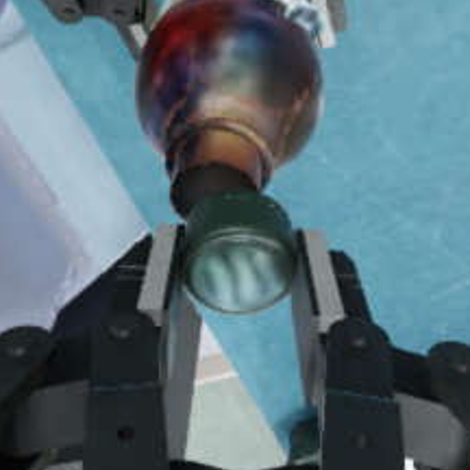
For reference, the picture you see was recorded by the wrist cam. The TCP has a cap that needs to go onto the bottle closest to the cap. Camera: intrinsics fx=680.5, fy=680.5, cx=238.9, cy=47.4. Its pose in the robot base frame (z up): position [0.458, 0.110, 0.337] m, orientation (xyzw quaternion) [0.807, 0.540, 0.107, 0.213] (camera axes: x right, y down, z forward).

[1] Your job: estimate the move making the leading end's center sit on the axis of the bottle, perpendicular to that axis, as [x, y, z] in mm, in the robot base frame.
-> [-5.0, -6.0, 0.0]
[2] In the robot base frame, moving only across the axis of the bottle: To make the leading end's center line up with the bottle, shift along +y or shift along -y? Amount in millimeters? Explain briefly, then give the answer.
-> Move right ≈ -7.7 mm, along [0.48, 0.88, 0.00]
Move to the far side ≈ -1.5 mm, along [0.88, -0.48, 0.00]
y: -7.7 × 0.88 + -1.5 × -0.48 = -6.1 mm
So: -y, 6.1 mm
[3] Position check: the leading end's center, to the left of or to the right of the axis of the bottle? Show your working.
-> Leading end at (239, 232), bottle at (214, 197)
Gap along the axis ≈ 11.1 mm
Pushed straight on, it lands at (241, 204)
Its miss has a component of 27.6 px right
Scale that way ≈ 3.6 px/mm
Offset = 27.6 / 3.6 = 7.7 mm
So: right
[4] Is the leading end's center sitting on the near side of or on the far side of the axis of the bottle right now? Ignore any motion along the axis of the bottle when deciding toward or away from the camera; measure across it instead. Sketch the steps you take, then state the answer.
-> Leading end at (239, 232), bottle at (214, 197)
Gap along the axis ≈ 11.1 mm
Pushed straight on, it lands at (241, 204)
Its miss has a component of 4.3 px to the far side
Scale that way ≈ 2.82 px/mm
Offset = 4.3 / 2.82 = 1.5 mm
So: far side
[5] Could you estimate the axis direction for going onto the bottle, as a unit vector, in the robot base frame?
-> [0.00, 0.00, -1.00]
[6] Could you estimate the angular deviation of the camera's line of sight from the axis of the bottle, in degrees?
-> 40°
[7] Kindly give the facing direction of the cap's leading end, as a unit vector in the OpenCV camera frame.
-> [0.00, -0.45, 0.89]
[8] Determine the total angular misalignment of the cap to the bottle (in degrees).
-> 3°
